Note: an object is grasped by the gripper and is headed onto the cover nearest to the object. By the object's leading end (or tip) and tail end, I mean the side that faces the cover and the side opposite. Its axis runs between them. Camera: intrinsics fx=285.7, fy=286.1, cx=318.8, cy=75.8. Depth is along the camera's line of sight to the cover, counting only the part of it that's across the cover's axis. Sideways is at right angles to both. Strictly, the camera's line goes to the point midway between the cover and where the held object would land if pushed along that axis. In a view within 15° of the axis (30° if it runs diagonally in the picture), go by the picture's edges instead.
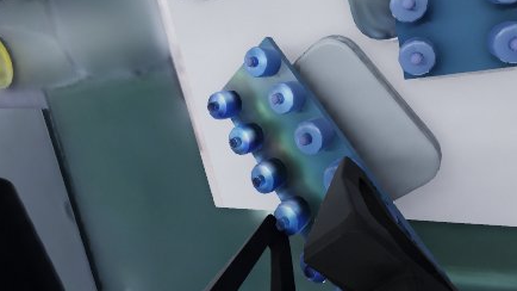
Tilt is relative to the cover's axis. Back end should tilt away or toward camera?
away
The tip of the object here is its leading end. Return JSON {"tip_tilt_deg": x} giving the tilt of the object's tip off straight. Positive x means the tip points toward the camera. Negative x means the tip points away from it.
{"tip_tilt_deg": -4}
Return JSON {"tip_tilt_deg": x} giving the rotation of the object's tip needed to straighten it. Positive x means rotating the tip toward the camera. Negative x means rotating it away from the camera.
{"tip_tilt_deg": 4}
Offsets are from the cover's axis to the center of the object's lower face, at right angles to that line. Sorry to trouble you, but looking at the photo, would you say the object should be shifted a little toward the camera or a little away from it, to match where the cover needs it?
toward
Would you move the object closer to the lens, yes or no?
Yes
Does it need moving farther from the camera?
No.
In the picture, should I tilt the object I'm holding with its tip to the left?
Yes
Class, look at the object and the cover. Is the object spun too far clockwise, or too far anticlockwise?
anticlockwise
